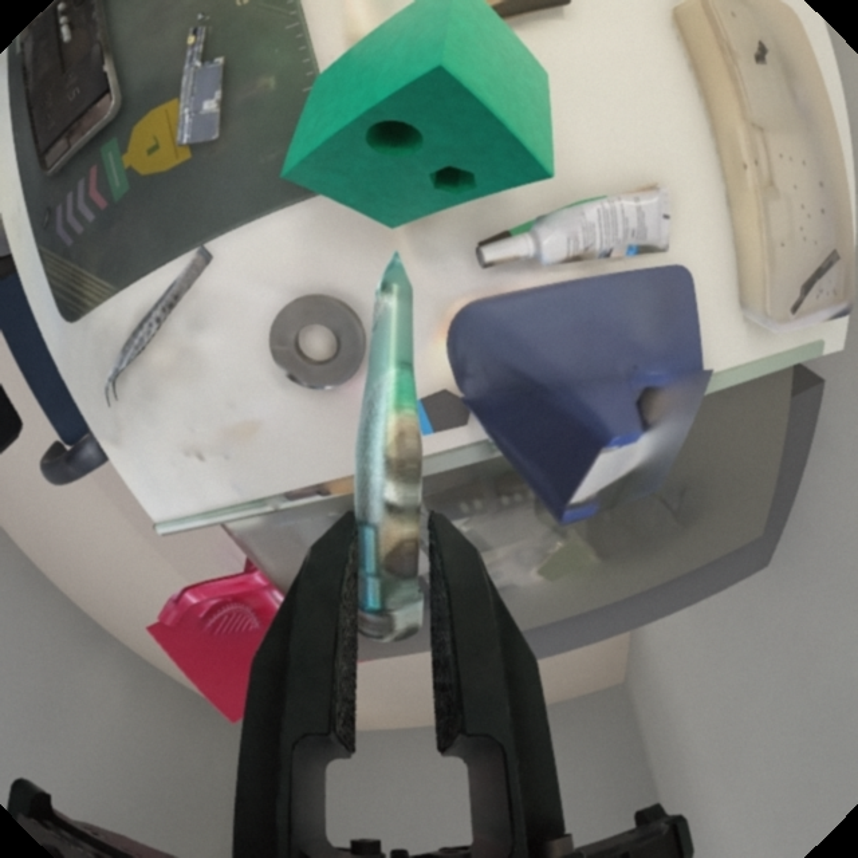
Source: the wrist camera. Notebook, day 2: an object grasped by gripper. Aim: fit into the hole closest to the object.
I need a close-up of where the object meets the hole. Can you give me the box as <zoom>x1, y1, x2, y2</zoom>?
<zoom>90, 10, 600, 520</zoom>
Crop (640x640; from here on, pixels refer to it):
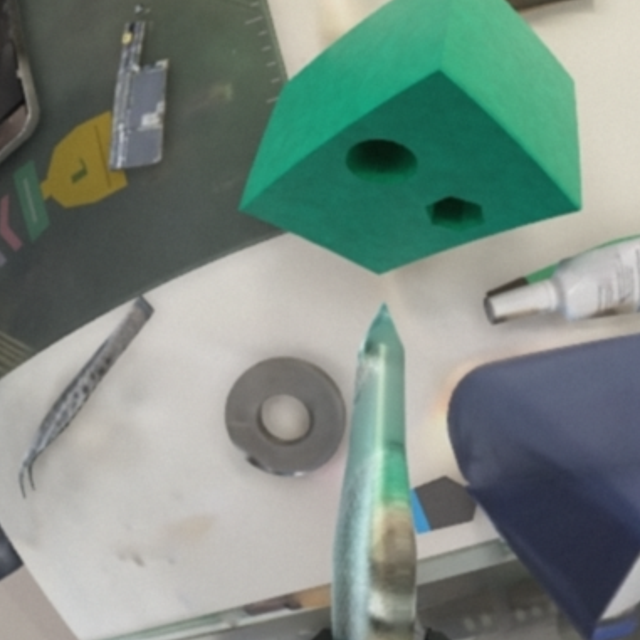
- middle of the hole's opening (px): [381, 162]
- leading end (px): [384, 300]
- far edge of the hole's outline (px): [378, 183]
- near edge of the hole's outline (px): [385, 139]
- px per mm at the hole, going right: 4.9
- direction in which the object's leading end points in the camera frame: [0.04, -0.99, -0.12]
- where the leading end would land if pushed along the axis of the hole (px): [406, 165]
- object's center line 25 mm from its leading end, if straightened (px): [366, 436]

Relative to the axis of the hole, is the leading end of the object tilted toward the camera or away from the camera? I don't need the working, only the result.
toward

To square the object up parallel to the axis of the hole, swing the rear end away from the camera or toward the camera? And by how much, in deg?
5.8 degrees toward

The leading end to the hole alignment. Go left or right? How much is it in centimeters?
0.50 cm left

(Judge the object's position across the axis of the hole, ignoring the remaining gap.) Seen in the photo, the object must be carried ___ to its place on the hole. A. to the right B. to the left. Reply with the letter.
B

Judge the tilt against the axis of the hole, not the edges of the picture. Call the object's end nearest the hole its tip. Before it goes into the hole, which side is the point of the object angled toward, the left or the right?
It's angled toward the left.

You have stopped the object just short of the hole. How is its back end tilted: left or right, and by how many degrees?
Right, 4.8°
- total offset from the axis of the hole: 0.50 cm
